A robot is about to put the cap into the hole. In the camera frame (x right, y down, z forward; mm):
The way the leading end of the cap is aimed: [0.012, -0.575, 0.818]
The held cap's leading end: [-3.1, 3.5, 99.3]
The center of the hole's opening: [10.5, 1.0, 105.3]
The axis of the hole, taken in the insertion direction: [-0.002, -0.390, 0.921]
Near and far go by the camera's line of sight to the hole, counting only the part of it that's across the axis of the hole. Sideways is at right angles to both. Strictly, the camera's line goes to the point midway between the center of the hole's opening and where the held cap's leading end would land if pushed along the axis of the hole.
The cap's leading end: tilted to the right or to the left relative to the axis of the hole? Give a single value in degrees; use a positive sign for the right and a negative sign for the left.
2
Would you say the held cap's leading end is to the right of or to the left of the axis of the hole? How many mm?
13.6 mm left
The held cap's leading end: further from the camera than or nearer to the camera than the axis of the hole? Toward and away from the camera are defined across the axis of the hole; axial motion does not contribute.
Nearer
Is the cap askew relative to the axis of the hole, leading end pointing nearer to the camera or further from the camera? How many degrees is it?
12° nearer
